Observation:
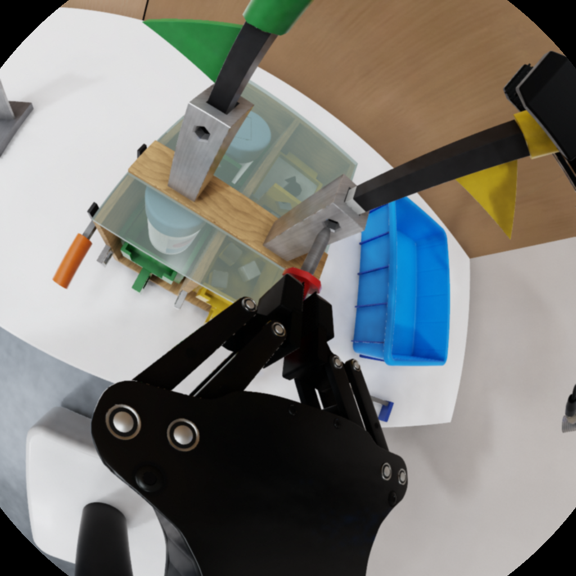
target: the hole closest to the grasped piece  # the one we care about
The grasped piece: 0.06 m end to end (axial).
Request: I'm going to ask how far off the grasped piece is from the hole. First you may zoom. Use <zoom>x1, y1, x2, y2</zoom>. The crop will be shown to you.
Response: <zoom>280, 190, 380, 290</zoom>
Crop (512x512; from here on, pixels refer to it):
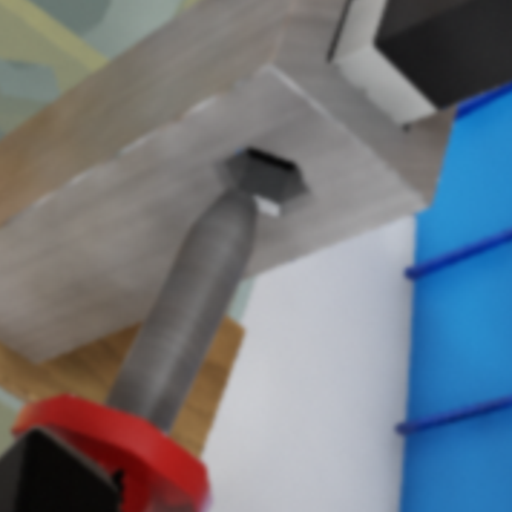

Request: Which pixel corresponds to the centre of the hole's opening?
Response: (263, 181)

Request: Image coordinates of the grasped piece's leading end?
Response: (241, 198)

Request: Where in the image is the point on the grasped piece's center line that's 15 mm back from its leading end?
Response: (178, 331)

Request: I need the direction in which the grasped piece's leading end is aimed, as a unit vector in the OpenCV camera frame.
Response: [0.43, -0.85, 0.30]

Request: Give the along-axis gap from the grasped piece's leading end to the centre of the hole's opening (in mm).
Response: 1.9 mm

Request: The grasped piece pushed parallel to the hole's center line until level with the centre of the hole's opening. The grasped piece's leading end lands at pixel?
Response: (247, 182)

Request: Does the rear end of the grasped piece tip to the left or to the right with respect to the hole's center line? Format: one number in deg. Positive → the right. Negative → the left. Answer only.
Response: -4

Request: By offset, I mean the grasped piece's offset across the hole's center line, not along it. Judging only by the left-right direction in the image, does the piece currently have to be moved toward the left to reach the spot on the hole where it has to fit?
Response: No

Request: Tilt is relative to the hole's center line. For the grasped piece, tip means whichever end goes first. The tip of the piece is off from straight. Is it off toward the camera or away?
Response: toward

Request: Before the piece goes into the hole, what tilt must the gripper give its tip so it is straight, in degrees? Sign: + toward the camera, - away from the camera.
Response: -2°

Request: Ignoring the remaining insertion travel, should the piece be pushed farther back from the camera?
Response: No.

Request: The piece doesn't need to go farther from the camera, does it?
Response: No, it doesn't.

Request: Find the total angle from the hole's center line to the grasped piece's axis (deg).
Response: 5°
